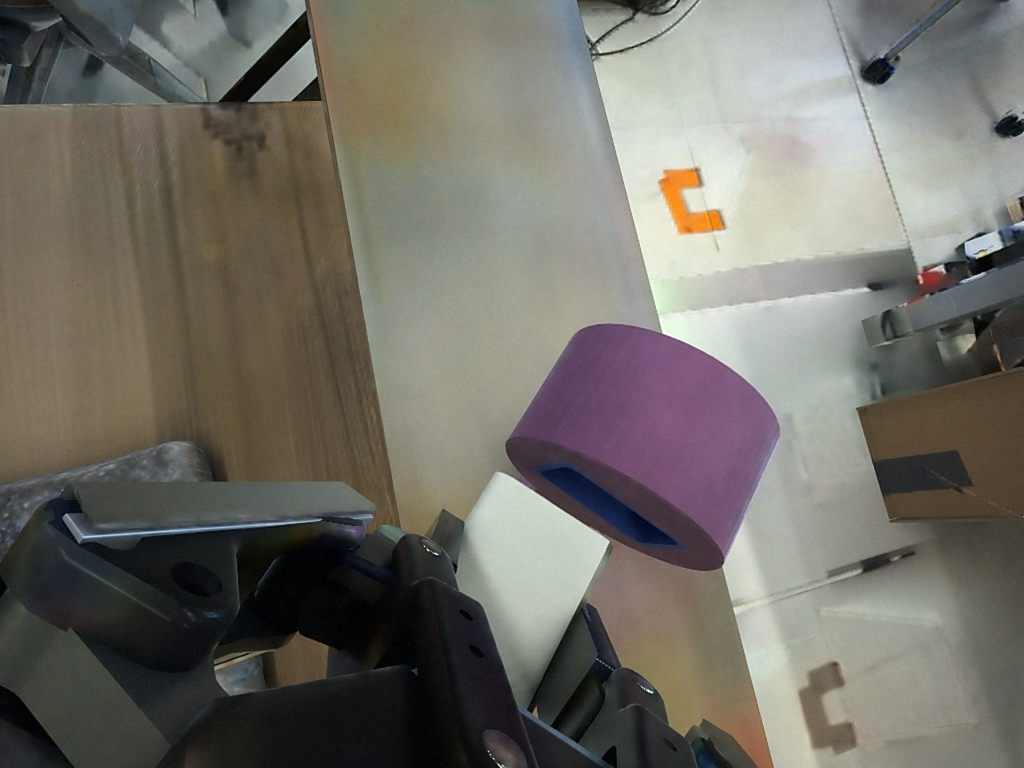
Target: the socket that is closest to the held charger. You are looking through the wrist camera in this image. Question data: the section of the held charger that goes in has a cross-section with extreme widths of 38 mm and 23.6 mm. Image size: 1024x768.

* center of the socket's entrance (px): [606, 507]
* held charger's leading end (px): [549, 512]
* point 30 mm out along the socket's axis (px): [558, 596]
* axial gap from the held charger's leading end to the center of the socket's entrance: 0.0131 m
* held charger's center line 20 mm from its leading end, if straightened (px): [512, 576]
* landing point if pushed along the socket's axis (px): [571, 473]
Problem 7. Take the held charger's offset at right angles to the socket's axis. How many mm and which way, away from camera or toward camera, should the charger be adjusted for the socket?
14.1 mm away from the camera.
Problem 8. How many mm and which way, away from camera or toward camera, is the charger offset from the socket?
14.1 mm toward the camera.
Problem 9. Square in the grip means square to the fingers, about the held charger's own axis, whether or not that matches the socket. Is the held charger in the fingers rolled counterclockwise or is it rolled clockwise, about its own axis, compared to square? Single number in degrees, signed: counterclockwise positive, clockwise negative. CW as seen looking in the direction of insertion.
8
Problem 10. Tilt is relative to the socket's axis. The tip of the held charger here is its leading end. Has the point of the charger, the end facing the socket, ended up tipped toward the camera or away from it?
Away from it
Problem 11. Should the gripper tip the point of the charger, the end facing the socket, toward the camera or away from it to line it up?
Toward the camera
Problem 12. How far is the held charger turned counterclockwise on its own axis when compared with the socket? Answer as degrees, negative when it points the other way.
12
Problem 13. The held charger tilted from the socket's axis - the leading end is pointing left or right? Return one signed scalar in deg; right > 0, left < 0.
-1
